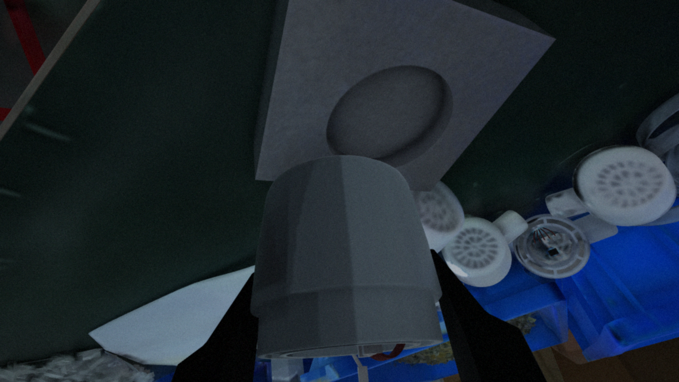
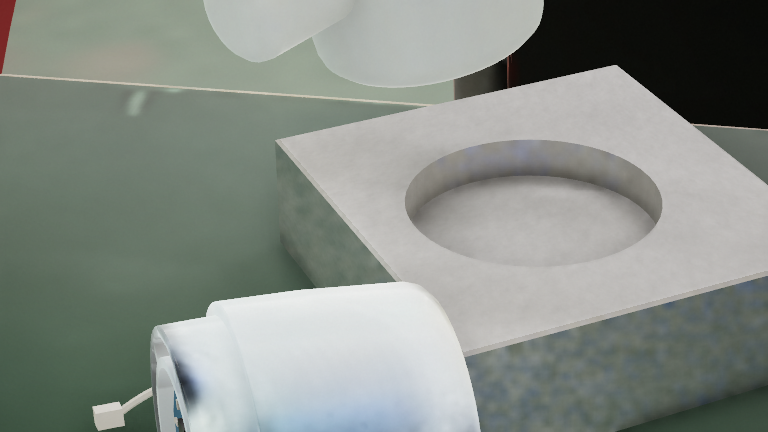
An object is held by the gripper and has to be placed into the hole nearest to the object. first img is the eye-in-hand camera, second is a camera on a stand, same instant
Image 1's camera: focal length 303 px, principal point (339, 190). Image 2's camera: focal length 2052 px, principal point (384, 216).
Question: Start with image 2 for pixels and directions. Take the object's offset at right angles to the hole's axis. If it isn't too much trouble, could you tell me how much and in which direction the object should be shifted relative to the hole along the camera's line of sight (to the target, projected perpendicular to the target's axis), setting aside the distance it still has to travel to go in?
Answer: 20.5 mm toward the camera

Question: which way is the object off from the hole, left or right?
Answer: left

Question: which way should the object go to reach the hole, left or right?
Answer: right

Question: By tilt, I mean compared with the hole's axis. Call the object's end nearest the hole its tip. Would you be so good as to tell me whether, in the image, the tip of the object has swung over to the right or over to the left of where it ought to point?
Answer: It has swung 11° over to the right.

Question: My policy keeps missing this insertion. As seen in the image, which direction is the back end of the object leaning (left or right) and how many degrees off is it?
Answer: Left, 11 degrees

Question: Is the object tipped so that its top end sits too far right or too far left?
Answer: left
